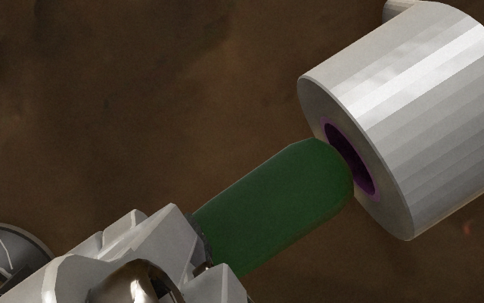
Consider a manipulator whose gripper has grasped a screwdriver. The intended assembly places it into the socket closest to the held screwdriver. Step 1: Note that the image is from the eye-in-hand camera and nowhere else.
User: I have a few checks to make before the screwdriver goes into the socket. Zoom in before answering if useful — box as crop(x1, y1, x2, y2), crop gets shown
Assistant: crop(230, 10, 480, 260)
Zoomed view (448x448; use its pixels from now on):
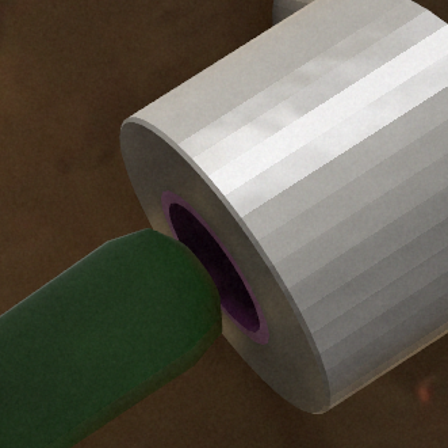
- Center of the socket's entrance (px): (212, 267)
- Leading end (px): (199, 271)
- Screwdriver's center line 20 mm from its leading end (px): (98, 337)
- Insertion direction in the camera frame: [0.85, -0.53, 0.04]
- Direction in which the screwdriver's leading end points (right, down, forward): [0.84, -0.54, 0.03]
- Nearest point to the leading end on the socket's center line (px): (199, 275)
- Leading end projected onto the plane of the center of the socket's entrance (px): (212, 263)
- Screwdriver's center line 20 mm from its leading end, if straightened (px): (98, 336)
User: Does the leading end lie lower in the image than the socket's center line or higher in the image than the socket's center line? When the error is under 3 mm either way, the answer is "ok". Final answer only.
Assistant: ok
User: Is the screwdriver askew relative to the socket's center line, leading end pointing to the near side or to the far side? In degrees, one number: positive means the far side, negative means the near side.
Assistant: 0
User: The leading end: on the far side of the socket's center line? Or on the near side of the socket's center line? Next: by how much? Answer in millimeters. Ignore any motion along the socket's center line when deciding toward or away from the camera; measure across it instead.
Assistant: 1.6 mm to the near side
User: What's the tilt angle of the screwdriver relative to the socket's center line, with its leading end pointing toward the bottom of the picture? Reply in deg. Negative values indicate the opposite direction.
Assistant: -1
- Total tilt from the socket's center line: 1°
